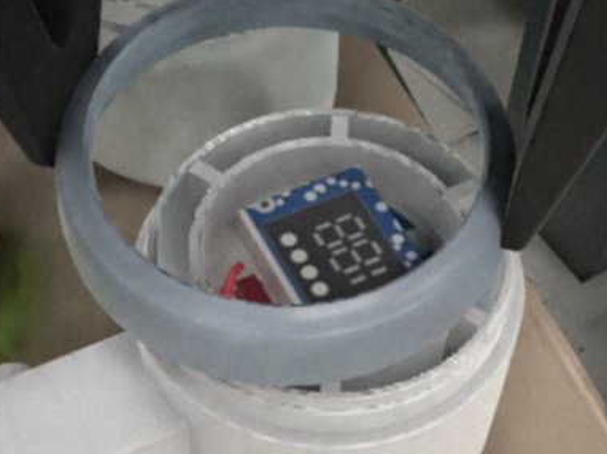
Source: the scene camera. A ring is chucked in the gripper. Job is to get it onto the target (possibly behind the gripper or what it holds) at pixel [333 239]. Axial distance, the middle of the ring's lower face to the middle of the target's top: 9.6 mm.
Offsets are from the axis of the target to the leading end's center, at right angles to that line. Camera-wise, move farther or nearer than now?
Nearer
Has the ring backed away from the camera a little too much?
Yes
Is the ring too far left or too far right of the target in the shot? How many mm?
Left, 6 mm
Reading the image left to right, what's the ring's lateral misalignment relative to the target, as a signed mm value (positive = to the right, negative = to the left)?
-6 mm
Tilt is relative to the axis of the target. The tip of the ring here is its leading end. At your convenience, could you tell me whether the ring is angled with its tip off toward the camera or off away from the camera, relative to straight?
Away
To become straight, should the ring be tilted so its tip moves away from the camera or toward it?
It should be tilted so its tip moves toward the camera.
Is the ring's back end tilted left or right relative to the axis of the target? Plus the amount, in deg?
Left, 1°
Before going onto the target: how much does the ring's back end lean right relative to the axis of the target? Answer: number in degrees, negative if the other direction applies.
-1
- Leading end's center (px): [292, 186]
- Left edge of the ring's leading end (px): [63, 179]
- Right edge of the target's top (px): [514, 245]
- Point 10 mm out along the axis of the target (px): [336, 194]
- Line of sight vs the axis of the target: 37°
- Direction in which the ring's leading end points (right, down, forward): [-0.09, 0.49, 0.86]
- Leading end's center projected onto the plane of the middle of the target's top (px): [291, 229]
